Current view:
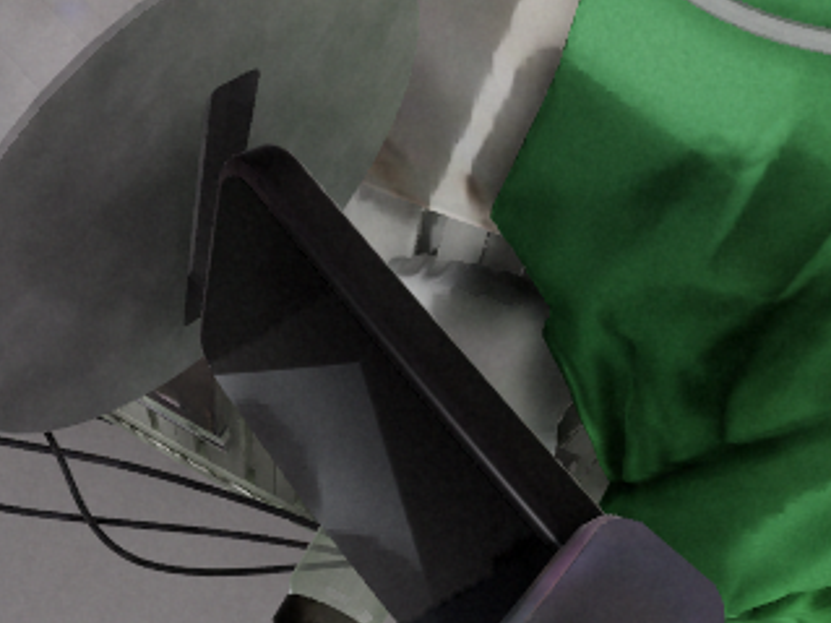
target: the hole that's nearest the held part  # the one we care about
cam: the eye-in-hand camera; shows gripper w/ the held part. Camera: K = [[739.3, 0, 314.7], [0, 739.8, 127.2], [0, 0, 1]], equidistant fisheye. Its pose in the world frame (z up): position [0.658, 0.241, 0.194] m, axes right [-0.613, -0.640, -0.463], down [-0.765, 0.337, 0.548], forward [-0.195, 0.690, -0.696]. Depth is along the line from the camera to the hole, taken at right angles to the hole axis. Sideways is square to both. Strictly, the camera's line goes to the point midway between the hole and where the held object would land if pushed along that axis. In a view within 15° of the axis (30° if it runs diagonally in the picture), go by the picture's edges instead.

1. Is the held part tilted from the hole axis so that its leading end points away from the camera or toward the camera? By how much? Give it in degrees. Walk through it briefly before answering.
If it were straight, the held part would be seen about 68° from end-on
It's seen about 64° from end-on
Its tail end leans 68 - 64 = 4° toward the camera, so its leading end points away from the camera
Answer: away, 4°

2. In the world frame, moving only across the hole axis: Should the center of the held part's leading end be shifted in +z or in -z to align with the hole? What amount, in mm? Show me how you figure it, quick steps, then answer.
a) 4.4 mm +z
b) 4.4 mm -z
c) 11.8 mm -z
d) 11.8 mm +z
Move down in the image ≈ -3.9 mm, along [-0.09, 0.54, 0.84]
Move away from the camera ≈ 2.4 mm, along [-0.59, 0.65, -0.48]
z: -3.9 × 0.84 + 2.4 × -0.48 = -4.4 mm
Answer: b

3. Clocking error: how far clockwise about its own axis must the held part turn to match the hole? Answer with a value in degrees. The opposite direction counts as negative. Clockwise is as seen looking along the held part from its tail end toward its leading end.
1

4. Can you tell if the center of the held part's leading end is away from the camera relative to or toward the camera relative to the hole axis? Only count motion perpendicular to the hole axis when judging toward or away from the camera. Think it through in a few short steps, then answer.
Leading end at (223, 255), hole at (214, 220)
Gap along the axis ≈ 7.6 mm
Pushed straight in, it lands at (197, 230)
Its miss has a component of 5.1 px toward the camera
Scale that way ≈ 2.11 px/mm
Offset = 5.1 / 2.11 = 2.4 mm
Answer: toward

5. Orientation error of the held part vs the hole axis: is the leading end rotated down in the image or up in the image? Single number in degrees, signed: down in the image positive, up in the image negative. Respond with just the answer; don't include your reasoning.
-9

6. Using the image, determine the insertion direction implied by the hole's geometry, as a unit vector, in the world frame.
[0.80, 0.54, -0.26]

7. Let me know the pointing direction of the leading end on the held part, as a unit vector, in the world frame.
[0.75, 0.49, -0.43]

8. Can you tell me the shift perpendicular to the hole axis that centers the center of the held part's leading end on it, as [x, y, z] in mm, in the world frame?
[-1.1, -0.5, -4.4]
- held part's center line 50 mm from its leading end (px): (380, 463)
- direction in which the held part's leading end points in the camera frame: [-0.58, -0.65, 0.49]
